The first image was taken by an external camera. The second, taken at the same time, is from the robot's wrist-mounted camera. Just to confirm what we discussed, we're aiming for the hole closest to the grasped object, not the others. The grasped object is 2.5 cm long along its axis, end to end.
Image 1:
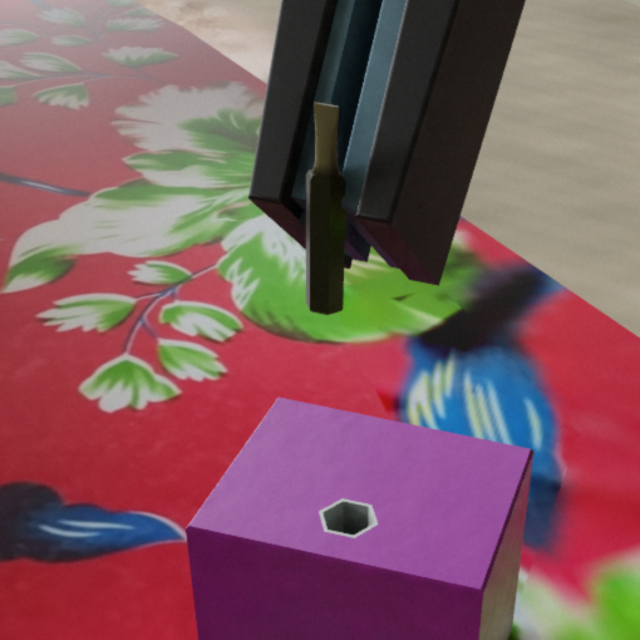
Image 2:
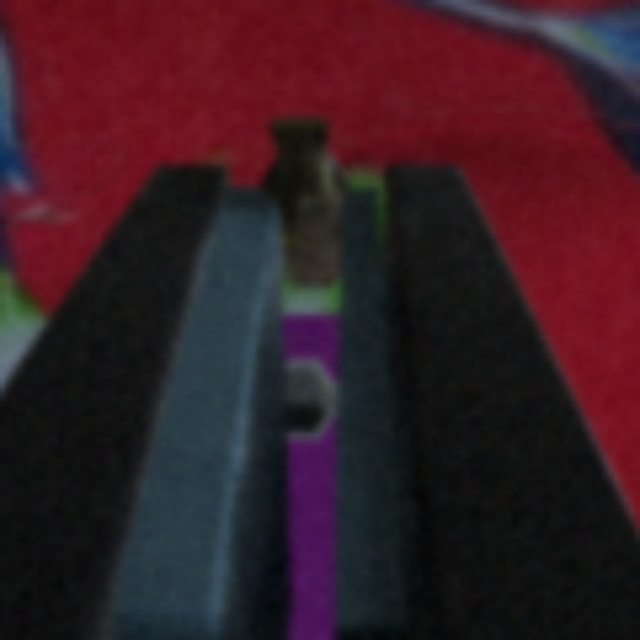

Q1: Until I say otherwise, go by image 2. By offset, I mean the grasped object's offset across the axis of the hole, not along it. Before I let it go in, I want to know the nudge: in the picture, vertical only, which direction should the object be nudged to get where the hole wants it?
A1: Down
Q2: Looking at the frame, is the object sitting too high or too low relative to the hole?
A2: Too high
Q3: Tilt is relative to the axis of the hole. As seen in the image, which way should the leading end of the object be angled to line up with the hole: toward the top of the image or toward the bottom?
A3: bottom
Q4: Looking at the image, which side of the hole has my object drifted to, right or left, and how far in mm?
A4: Right, 2.7 mm
